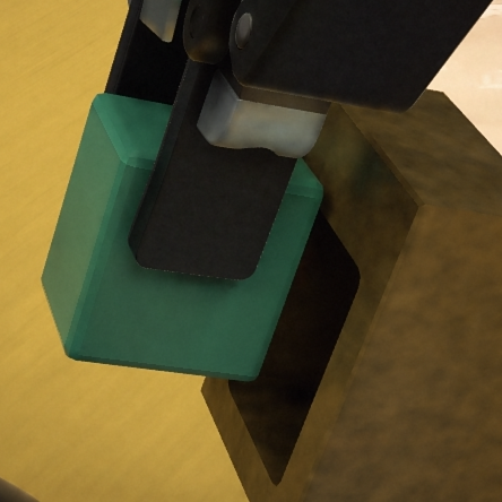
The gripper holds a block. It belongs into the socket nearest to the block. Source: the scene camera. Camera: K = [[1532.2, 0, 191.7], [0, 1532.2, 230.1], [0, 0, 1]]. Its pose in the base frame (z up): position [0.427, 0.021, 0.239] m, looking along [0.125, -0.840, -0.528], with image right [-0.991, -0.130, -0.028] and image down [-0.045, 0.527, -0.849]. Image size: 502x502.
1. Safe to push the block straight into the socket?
Not yet. Roll the block 2 degrees clockwise, as seen from its rear end. Move the block 14 mm down in the image and 9 mm towards the camera. Then slide it straight in.
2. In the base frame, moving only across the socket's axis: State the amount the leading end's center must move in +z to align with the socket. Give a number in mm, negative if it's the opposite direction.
-8
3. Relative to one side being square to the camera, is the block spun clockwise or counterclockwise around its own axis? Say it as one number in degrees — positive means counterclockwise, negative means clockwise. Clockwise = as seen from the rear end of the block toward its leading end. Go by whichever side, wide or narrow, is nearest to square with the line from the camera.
-25
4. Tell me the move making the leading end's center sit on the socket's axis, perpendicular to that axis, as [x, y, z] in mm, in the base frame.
[-3.2, 14.9, -7.5]
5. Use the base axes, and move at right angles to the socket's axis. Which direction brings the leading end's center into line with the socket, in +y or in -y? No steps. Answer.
+y
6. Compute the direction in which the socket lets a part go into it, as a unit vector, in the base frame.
[-0.88, -0.35, -0.33]
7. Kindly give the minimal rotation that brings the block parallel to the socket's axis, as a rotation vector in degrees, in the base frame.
[0, 0, 1]
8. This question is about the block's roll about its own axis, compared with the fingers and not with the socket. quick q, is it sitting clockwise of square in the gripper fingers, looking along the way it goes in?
no
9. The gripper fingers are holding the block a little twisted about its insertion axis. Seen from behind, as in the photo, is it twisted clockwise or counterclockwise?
Counterclockwise
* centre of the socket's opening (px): [288, 333]
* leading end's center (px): [270, 252]
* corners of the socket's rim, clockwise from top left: [300, 180], [363, 275], [276, 492], [225, 383]
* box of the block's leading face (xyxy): [217, 123, 330, 385]
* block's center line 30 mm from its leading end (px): [119, 229]
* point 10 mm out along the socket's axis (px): [238, 327]
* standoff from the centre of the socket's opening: 2 mm
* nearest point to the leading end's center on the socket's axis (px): [280, 332]
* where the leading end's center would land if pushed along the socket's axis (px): [278, 254]
